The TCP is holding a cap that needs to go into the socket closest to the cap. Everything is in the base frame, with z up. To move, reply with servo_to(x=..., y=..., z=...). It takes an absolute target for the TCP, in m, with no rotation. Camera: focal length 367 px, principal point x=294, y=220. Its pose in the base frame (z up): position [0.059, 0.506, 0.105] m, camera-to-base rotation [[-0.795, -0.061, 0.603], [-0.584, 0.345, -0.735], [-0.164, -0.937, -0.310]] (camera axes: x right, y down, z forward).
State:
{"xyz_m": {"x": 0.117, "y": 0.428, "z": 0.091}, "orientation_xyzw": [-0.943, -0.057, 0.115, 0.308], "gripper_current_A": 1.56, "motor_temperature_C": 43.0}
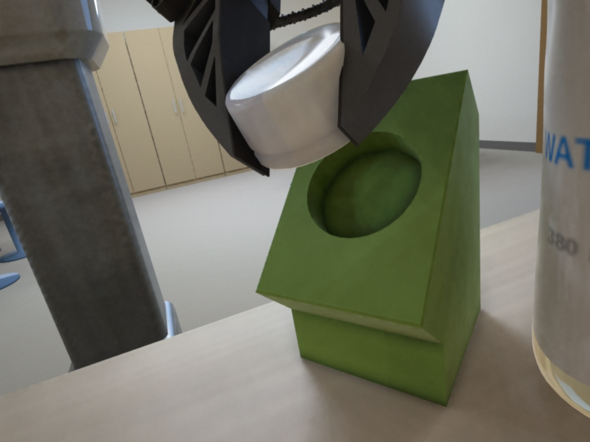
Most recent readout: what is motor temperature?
43.0 C
